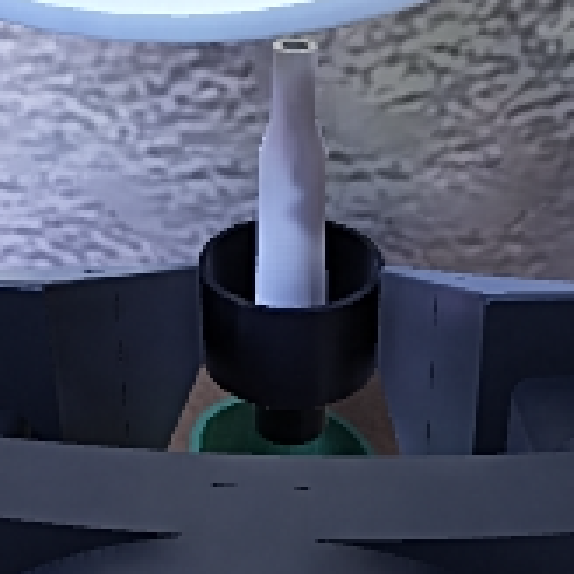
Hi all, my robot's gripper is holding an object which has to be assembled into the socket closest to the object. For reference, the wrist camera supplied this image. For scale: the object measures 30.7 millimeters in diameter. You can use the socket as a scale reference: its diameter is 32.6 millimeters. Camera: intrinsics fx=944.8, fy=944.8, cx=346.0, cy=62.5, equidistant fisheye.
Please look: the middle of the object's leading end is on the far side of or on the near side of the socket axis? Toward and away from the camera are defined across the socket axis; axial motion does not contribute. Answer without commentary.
Far side
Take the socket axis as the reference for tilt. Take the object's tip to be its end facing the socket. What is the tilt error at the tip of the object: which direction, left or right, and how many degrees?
Right, 12°
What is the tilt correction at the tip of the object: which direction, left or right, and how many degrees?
Left, 12°
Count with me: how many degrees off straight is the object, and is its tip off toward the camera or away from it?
3 degrees, away from the camera.
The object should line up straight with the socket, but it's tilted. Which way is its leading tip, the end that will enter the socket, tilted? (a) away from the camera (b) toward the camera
a
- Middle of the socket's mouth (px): (286, 454)
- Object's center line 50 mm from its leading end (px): (292, 179)
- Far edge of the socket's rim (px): (300, 403)
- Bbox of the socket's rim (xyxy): [200, 399, 370, 516]
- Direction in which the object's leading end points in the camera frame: [-0.04, 0.94, 0.33]
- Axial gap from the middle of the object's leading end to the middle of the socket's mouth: 6.7 mm
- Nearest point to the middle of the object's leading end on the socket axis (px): (294, 428)
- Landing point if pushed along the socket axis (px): (282, 447)
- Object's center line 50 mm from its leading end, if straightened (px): (358, 183)
